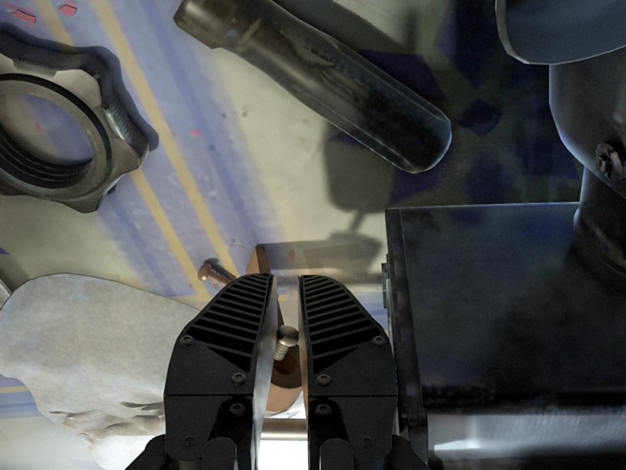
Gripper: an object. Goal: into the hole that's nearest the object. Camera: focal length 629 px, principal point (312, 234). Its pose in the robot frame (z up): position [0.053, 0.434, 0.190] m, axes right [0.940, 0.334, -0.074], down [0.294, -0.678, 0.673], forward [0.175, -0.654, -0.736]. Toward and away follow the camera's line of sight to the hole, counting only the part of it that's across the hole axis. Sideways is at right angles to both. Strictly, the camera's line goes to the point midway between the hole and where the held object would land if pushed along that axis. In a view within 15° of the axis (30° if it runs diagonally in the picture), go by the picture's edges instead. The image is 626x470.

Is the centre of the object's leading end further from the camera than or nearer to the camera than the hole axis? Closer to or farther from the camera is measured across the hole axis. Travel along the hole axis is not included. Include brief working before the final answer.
Leading end at (276, 358), hole at (284, 362)
Gap along the axis ≈ 2.1 mm
Pushed straight in, it lands at (274, 361)
Its miss has a component of 4.1 px nearer to the camera
Scale that way ≈ 2.26 px/mm
Offset = 4.1 / 2.26 = 1.8 mm
Answer: Nearer
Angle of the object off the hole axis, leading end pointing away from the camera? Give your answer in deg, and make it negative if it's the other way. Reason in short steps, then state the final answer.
If it were straight, the object would be seen about 38° from end-on
It's seen about 42° from end-on
Its back end leans 42 - 38 = 4° further from the camera, so its leading end points nearer to the camera
Answer: -4
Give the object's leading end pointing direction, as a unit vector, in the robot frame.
[-0.01, -1.00, 0.07]
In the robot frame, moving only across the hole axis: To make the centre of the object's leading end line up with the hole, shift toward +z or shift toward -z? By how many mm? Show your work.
Move to the right ≈ 3.5 mm, along [0.96, 0.00, 0.30]
Move further from the camera ≈ 1.8 mm, along [0.30, 0.00, -0.96]
z: 3.5 × 0.3 + 1.8 × -0.96 = -0.7 mm
Answer: 0.7 mm -z
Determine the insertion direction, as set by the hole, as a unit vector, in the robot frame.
[0.00, -1.00, 0.00]
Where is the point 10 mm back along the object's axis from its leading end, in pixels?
(285, 341)
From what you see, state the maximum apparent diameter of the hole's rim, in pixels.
27
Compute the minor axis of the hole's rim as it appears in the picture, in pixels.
22
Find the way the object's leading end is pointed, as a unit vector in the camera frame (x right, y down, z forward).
[-0.35, 0.72, 0.60]
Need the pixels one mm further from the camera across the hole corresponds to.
2.2
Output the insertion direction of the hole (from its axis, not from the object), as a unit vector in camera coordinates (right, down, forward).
[-0.33, 0.68, 0.65]
